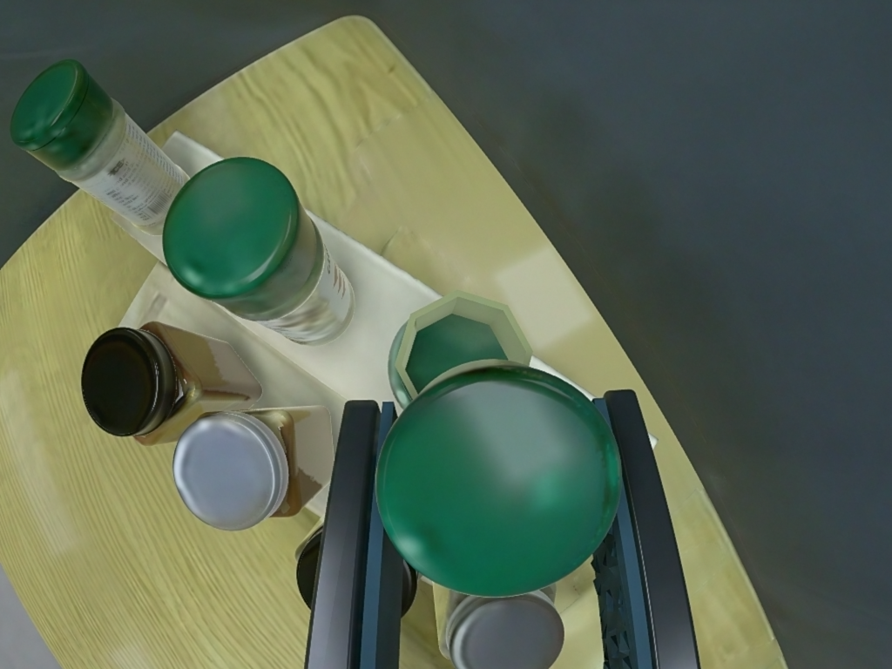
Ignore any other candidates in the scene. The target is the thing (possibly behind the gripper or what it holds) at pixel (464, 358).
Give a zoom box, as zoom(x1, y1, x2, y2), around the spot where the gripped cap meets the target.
zoom(260, 189, 740, 669)
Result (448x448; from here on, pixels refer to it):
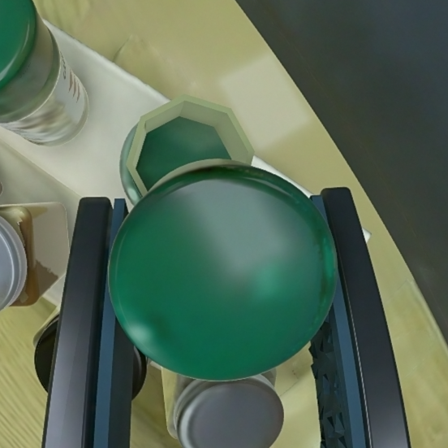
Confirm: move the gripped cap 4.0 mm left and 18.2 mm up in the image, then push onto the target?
Not yet. Tilt the gripped cap's back end 5.2° right and 8.1° up in the image, pivoting on its leading end. Then make that move, and slide it straight on.
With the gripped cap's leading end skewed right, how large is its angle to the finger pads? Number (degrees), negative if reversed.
-0.7
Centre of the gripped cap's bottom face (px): (216, 245)
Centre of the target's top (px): (191, 158)
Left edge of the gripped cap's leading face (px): (129, 244)
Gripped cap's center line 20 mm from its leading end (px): (224, 278)
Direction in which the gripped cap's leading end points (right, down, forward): [0.04, 0.00, 1.00]
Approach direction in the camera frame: [-0.05, 0.14, 0.99]
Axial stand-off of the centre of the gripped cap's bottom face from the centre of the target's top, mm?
Unclear when looking along the axis: about 1 to 12 mm. A side view would help.
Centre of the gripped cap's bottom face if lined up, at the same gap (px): (196, 153)
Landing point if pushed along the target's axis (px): (209, 240)
